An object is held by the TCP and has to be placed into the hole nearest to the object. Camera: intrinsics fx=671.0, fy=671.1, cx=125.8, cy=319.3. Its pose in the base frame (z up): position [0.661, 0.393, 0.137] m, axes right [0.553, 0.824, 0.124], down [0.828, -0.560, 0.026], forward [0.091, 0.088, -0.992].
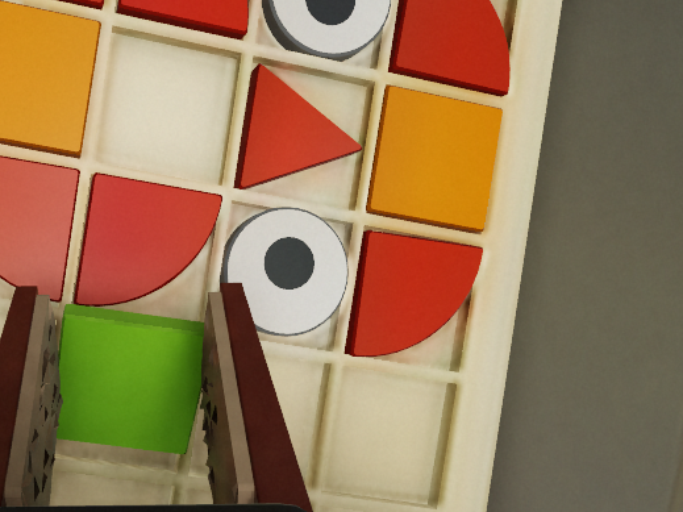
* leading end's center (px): (128, 376)
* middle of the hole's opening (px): (123, 399)
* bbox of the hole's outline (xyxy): [46, 321, 198, 474]
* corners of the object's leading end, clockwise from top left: (65, 303), (212, 323), (184, 441), (50, 424)
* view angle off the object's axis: 32°
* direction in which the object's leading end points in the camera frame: [0.01, -0.46, 0.89]

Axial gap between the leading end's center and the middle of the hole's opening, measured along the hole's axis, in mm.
Can't tell exactly from nearly end-on: roughly 0 to 12 mm. A look from the side would settle it.
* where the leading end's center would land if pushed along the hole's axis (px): (122, 371)

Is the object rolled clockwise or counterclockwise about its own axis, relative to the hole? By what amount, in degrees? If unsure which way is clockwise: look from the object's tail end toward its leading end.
counterclockwise, 2°

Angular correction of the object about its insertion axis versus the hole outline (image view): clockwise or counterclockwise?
clockwise

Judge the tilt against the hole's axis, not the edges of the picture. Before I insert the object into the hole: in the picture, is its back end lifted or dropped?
Dropped

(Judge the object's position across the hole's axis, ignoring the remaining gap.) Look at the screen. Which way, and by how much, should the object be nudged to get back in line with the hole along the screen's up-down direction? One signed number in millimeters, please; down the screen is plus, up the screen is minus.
+5.5 mm

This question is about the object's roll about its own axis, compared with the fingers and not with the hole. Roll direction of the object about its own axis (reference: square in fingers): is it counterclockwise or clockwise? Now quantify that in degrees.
clockwise, 10°

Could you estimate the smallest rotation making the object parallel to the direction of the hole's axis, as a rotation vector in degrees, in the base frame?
[-20, -17, 0]

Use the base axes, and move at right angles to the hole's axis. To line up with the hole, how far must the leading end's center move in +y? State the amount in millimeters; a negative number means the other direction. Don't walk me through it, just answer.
-2.9

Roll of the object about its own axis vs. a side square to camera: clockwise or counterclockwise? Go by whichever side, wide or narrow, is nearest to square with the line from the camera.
clockwise

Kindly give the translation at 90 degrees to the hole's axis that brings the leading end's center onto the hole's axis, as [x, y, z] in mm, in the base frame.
[4.7, -2.9, 0.0]

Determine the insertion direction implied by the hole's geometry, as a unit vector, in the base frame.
[0.00, 0.00, -1.00]
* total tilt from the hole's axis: 27°
